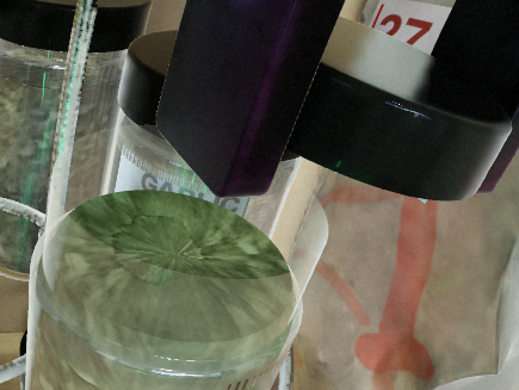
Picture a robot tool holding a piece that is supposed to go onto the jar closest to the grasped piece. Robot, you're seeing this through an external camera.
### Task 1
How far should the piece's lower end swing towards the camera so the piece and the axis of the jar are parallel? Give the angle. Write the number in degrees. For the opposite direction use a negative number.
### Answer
-1
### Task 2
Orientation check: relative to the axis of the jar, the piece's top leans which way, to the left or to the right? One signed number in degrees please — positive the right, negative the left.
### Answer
0
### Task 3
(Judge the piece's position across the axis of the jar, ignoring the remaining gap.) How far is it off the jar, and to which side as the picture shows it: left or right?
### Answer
17.9 mm to the right
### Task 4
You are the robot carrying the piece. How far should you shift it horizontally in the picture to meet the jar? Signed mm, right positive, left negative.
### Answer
-17.9 mm
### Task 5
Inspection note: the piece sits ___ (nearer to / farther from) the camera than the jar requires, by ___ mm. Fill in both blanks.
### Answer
Farther from, 19.4 mm
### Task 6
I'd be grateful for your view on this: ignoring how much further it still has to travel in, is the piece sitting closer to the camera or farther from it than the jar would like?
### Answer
farther
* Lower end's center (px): (349, 122)
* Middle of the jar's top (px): (175, 255)
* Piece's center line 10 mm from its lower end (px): (374, 67)
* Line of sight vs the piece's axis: 72°
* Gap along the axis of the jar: 22.3 mm
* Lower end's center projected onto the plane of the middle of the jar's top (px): (301, 231)
